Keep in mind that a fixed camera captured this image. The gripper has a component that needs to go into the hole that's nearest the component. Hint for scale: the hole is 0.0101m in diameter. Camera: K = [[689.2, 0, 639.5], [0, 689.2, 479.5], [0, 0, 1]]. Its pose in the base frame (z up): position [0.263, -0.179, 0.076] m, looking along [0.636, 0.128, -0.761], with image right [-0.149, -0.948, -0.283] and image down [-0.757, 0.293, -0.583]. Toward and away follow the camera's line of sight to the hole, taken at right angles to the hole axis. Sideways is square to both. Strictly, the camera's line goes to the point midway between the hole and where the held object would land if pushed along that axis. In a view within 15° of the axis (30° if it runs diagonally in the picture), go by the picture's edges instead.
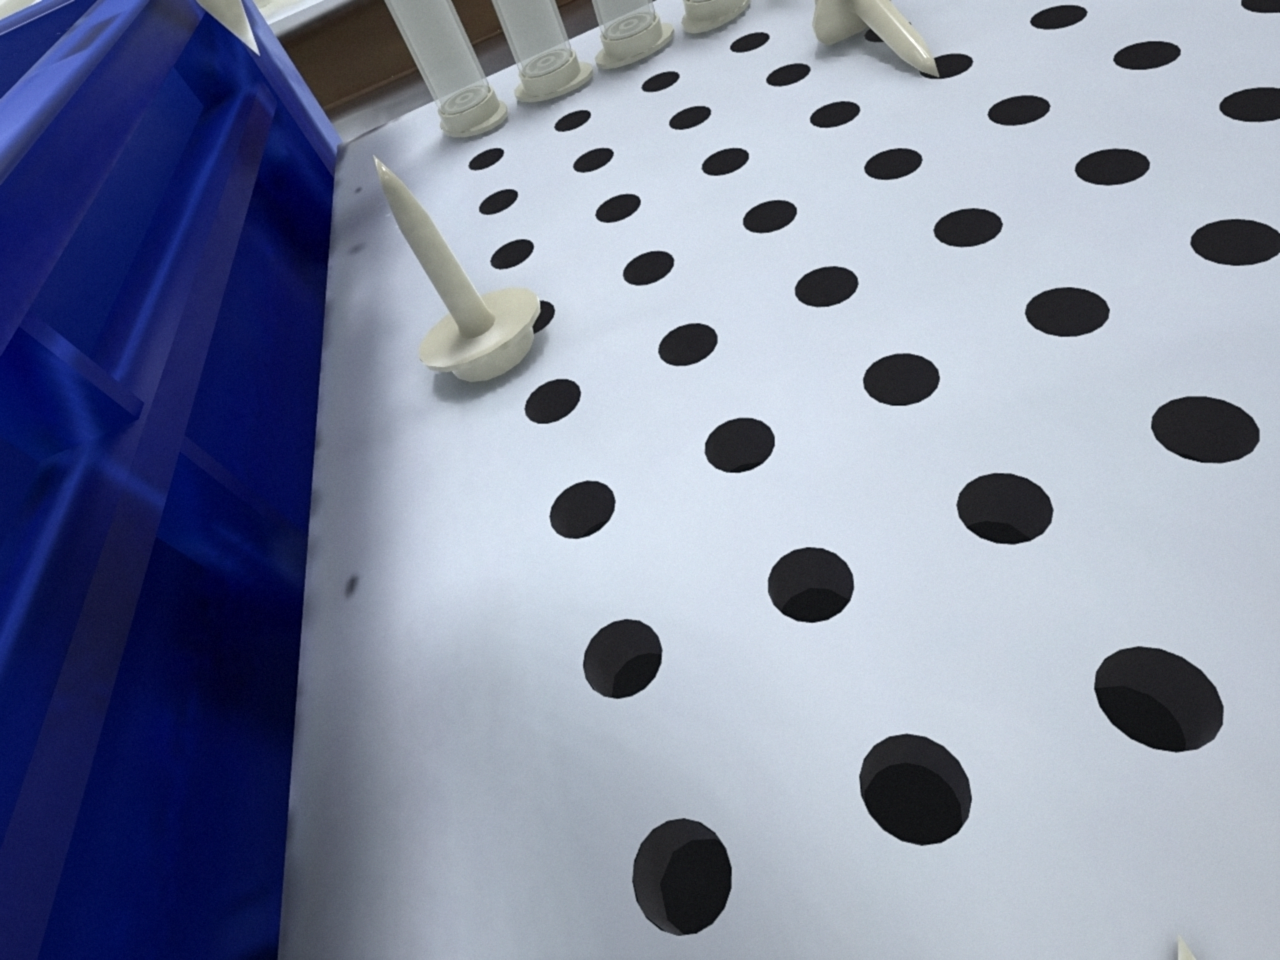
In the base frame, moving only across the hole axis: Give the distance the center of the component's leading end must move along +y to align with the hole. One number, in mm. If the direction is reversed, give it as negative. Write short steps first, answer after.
Move right ≈ 2.5 mm, along [0.35, -0.94, 0.00]
Move farther from the camera ≈ -9.9 mm, along [0.94, 0.35, 0.00]
y: 2.5 × -0.94 + -9.9 × 0.35 = -5.8 mm
So: -5.8

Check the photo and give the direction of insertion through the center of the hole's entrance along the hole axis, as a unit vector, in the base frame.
[0.00, 0.00, -1.00]

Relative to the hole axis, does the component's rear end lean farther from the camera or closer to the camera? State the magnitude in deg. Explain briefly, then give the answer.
If it were straight, the component would be seen about 79° from end-on
It's seen about 66° from end-on
Its rear end leans 79 - 66 = 13° closer to the camera, so its bottom points farther from the camera
So: Closer, 13°

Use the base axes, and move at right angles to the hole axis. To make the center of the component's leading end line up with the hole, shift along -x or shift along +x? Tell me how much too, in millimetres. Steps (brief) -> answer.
Move right ≈ 2.5 mm, along [0.35, -0.94, 0.00]
Move farther from the camera ≈ -9.9 mm, along [0.94, 0.35, 0.00]
x: 2.5 × 0.35 + -9.9 × 0.94 = -8.4 mm
So: -x, 8.4 mm

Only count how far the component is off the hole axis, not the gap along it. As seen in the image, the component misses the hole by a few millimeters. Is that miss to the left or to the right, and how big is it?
To the left, 2.5 mm

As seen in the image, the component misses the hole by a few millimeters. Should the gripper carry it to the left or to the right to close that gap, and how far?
To the right, 2.5 mm

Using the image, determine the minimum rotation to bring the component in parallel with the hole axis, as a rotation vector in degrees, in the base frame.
[-4, 12, 0]

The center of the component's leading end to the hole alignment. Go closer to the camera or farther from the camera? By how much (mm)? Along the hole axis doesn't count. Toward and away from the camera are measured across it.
Closer, 9.9 mm

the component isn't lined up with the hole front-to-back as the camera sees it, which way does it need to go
forward, toward the camera
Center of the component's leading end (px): (260, 56)
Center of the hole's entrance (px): (582, 508)
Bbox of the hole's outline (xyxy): [549, 480, 615, 539]
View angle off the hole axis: 41°
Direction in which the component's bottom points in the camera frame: [0.18, 0.43, 0.89]
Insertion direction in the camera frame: [0.28, 0.58, 0.76]
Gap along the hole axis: 61.8 mm
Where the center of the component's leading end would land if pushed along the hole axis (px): (541, 477)
